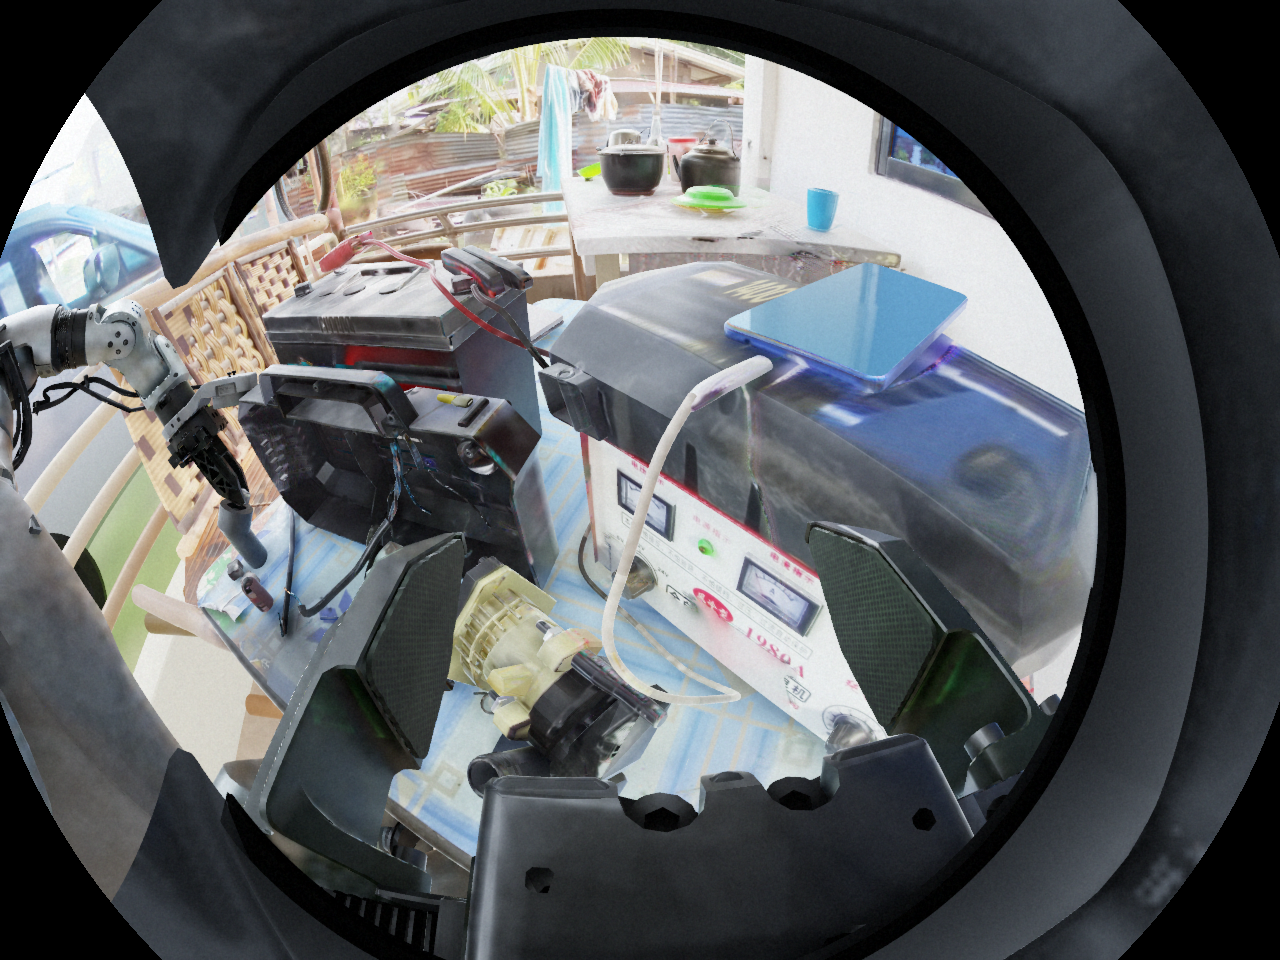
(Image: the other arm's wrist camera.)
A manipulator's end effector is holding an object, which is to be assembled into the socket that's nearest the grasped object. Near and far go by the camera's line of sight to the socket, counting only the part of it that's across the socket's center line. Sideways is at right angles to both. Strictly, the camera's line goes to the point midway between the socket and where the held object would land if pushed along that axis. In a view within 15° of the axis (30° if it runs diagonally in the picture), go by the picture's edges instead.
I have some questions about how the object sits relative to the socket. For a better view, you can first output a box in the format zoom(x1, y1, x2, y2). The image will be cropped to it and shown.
zoom(190, 440, 290, 540)
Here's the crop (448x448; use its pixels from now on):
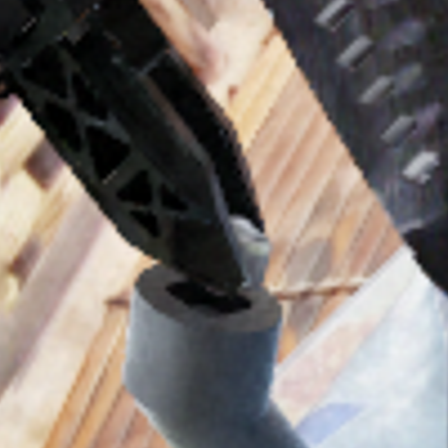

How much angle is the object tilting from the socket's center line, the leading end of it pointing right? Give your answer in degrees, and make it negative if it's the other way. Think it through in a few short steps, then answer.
Leading end at (220, 277)
10 mm back along its center line: (229, 238)
If it were straight, that would be at (226, 237)
The difference has a component of 2.6 px right
At about 3.84 px/mm, that's 2.6 / 3.84 = 0.7 mm
Its tail end leans asin(0.7 / 10) = 4° that way, so its leading end points left
Final answer: -4

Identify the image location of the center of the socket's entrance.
(209, 296)

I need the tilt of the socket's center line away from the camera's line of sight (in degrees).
67°

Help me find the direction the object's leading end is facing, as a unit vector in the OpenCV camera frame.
[-0.43, 0.90, 0.04]

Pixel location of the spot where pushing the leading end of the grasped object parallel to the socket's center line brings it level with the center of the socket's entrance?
(217, 295)
